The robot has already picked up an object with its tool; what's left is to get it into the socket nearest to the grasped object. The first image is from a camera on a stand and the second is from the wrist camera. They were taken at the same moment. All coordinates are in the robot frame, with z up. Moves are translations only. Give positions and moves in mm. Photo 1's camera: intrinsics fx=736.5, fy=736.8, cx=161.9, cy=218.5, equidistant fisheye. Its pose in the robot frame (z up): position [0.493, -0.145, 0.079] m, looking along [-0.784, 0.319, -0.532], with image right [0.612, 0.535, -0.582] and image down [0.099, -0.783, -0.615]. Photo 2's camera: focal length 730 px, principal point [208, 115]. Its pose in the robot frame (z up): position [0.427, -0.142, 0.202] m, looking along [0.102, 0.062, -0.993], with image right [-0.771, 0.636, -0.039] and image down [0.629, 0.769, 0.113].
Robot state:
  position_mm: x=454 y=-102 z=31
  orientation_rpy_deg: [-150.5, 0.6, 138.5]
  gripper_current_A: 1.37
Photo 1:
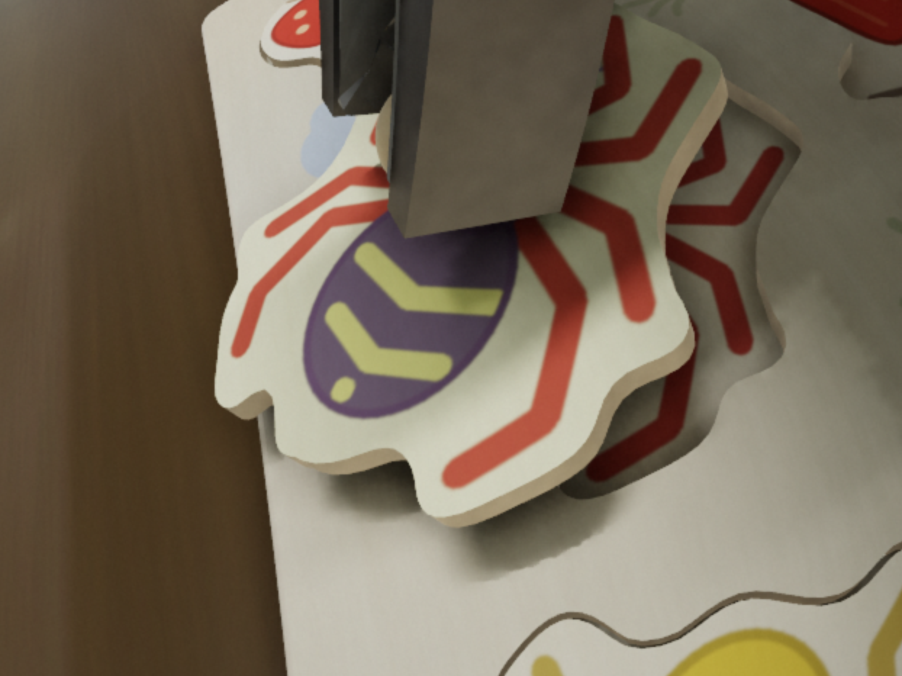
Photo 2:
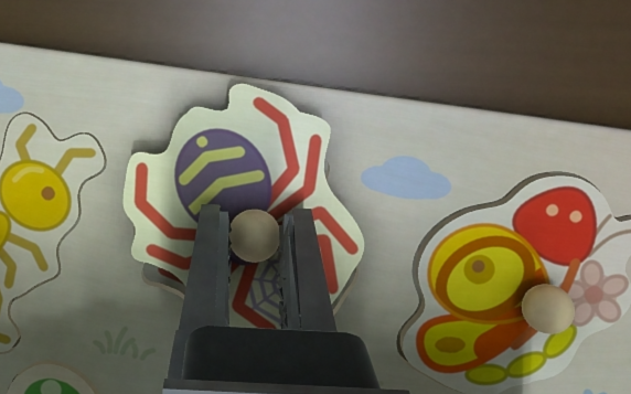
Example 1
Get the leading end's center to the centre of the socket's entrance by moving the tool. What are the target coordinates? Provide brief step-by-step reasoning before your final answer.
Now at x=454 y=-102 z=31
Move by x=7 y=10 z=-12
x: 454 + 7 = 461
y: -102 + 10 = -92
z: 31 - 12 = 19
Final answer: x=461 y=-92 z=19
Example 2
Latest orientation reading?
[-150.5, 0.6, 138.5]
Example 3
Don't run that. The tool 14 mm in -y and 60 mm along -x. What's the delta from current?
x=-60 y=-14 z=0
